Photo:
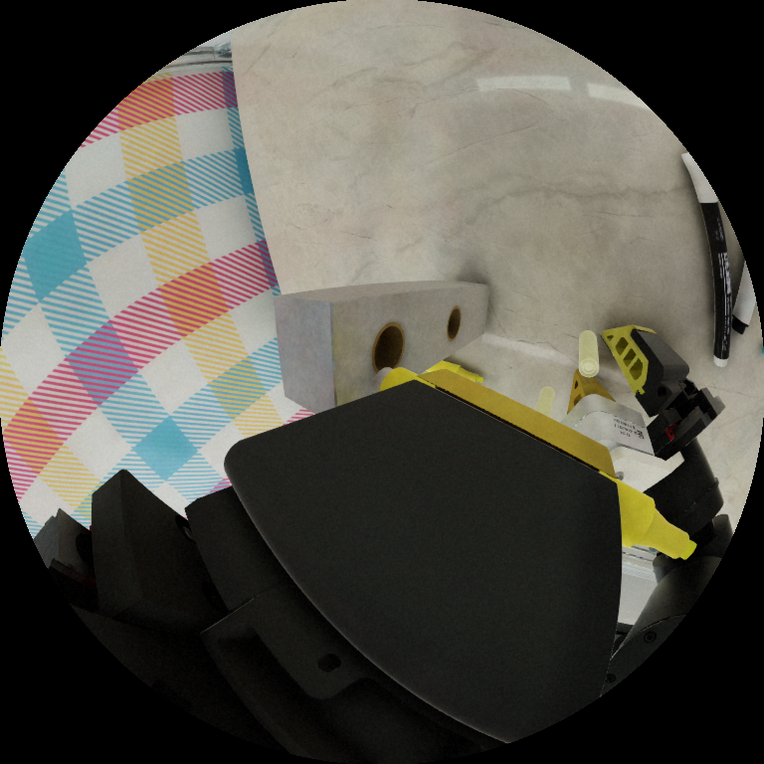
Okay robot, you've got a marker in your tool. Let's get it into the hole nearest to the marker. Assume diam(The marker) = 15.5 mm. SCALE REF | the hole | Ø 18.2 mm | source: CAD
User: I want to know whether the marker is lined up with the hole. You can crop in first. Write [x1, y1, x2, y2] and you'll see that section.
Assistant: [300, 300, 460, 460]
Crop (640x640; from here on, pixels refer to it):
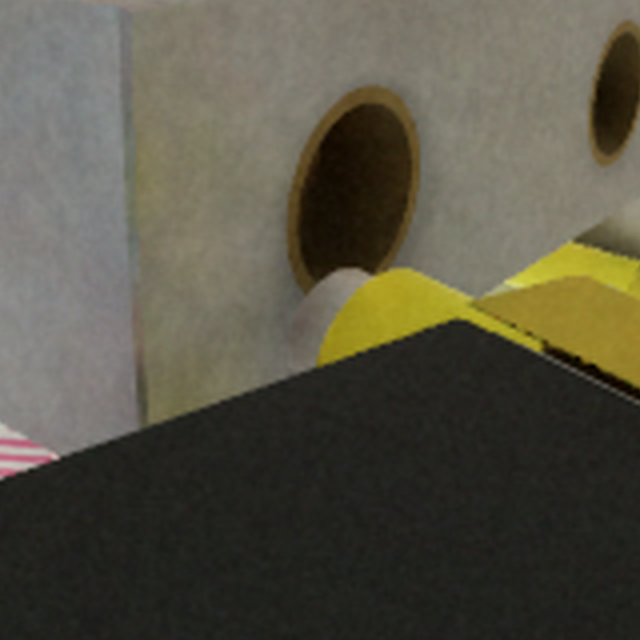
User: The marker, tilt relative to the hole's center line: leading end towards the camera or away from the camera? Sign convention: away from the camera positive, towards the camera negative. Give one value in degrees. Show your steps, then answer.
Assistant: If it were straight, the marker would be seen about 58° from end-on
It's seen about 53° from end-on
Its rear end leans 58 - 53 = 5° towards the camera, so its leading end points away from the camera
Final answer: 5
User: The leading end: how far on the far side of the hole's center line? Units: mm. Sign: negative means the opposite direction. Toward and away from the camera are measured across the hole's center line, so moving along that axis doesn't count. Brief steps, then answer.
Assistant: Leading end at [330, 324], hole at [358, 198]
Gap along the axis ≈ 2.1 mm
Pushed straight in, it lands at [311, 318]
Its miss has a component of 9.3 px towards the camera
Scale that way ≈ 5.92 px/mm
Offset = 9.3 / 5.92 = 1.6 mm
Final answer: -1.6
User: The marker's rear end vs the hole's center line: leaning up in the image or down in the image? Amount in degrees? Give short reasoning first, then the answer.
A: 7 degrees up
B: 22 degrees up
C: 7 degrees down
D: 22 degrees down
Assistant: Leading end at [330, 324]
10 mm back along its center line: [412, 369]
If it were straight, that would be at [422, 356]
The difference has a component of 14.6 px down in the image
At about 11.57 px/mm, that's 14.6 / 11.57 = 1.3 mm
Its rear end leans asin(1.3 / 10) = 7° that way, so its leading end points up in the image
Final answer: C
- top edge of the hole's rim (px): [386, 106]
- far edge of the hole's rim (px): [404, 217]
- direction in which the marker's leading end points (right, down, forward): [-0.70, -0.39, 0.60]
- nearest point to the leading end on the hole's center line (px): [377, 203]
